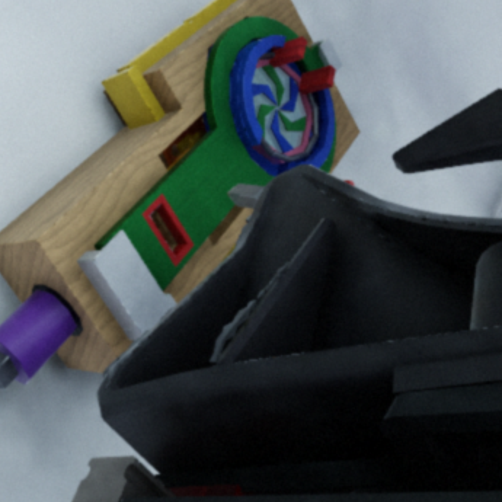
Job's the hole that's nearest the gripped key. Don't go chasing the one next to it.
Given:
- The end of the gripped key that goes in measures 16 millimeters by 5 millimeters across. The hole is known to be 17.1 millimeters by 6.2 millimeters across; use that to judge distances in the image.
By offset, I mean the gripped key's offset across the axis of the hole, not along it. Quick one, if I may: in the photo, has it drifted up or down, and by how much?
Up, 4 mm
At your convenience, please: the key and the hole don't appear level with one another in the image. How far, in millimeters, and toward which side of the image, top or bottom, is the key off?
Toward the top, 4 mm
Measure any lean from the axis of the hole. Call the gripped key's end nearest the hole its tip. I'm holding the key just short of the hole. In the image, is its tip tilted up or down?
Up
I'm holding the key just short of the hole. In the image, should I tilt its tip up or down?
Down
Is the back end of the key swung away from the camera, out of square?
No
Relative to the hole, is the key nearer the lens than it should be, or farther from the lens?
Nearer
